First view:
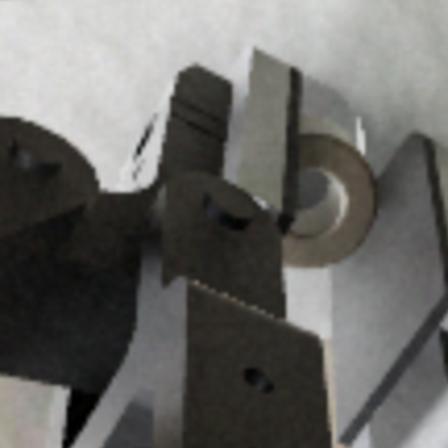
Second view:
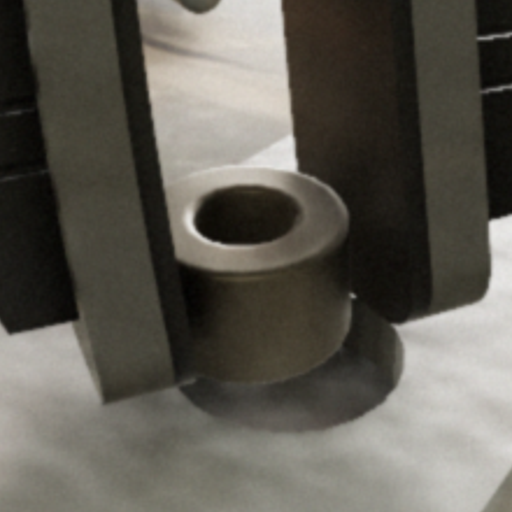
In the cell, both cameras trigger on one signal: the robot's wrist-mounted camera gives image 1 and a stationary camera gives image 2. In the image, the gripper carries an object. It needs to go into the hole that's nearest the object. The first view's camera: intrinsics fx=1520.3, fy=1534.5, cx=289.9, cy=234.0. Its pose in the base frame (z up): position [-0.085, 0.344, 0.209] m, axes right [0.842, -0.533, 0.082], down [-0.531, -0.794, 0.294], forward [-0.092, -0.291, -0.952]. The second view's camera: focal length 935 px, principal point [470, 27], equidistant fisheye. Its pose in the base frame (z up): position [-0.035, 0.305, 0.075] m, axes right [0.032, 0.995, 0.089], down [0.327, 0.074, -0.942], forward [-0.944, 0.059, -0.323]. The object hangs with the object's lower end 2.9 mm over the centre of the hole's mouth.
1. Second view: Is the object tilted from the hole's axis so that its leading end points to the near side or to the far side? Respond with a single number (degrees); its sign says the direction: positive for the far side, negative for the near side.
1
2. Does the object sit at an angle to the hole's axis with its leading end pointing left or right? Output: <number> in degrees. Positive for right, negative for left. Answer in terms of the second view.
2
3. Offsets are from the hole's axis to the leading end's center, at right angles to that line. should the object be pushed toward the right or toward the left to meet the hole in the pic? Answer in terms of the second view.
toward the right
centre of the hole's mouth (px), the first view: [284, 154]
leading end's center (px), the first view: [298, 179]
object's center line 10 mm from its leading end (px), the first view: [308, 202]
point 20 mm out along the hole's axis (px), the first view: [298, 197]
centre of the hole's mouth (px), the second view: [285, 350]
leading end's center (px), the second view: [250, 320]
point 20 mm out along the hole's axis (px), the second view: [284, 143]
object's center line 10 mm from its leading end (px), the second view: [243, 221]
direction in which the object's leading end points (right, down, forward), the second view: [-0.07, 0.93, 0.35]
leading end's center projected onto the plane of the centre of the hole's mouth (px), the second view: [251, 346]
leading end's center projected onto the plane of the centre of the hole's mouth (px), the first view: [296, 173]
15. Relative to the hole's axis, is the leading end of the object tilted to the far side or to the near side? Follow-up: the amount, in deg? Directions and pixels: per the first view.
1 degree to the near side
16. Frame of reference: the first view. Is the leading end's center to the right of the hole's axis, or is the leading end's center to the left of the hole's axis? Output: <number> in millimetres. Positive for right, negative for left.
0.7
